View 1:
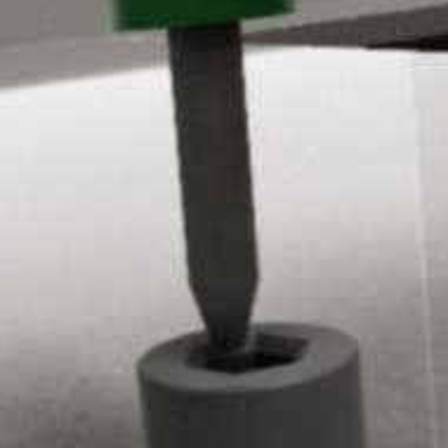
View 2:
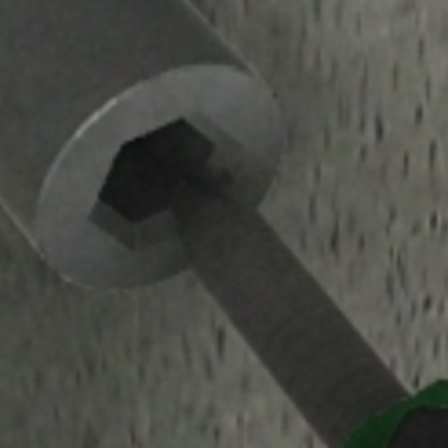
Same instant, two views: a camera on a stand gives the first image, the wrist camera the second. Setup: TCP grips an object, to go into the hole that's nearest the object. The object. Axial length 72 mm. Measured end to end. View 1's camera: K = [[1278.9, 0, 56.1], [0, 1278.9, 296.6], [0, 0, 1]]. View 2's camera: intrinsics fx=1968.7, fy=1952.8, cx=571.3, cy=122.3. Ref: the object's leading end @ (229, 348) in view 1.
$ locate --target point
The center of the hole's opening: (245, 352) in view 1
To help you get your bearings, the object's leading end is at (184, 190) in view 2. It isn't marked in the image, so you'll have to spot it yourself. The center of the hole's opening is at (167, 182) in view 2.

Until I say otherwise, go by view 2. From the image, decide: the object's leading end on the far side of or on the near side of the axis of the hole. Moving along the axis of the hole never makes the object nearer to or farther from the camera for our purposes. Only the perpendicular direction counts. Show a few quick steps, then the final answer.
View 2: leading end at (184, 190), hole at (167, 182)
View 1: leading end at (229, 348), hole at (245, 352)
Let g be the gap along the axis, d the offset away from view 2's camera, and s the offset to the right in view 2
s ≈ 0.7 mm
In view 2 it looks 1.3 mm out along the axis: 0.76 g + 0.65 d = 1.3
In view 1 it looks -1.6 mm across the axis (right is positive): -0.67 d - 0.74 s = -1.6
Solving: g = 0.3 mm, d = 1.6 mm
Final answer: Far side

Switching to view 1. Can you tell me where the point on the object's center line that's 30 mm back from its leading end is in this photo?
(205, 44)

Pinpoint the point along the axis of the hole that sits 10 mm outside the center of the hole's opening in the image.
(235, 254)

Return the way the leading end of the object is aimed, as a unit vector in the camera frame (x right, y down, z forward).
[0.10, 0.97, 0.21]

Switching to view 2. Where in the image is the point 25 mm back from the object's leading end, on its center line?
(351, 400)

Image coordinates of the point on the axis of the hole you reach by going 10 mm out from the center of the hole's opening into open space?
(233, 259)

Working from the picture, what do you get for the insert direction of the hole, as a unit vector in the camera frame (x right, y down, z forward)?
[-0.61, -0.57, 0.55]

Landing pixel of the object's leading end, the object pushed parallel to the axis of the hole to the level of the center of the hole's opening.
(182, 187)

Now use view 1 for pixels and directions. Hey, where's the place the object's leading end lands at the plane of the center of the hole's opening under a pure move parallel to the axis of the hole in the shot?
(229, 352)

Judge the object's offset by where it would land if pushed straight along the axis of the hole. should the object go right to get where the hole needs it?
yes

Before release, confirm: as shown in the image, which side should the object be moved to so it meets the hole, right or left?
Right
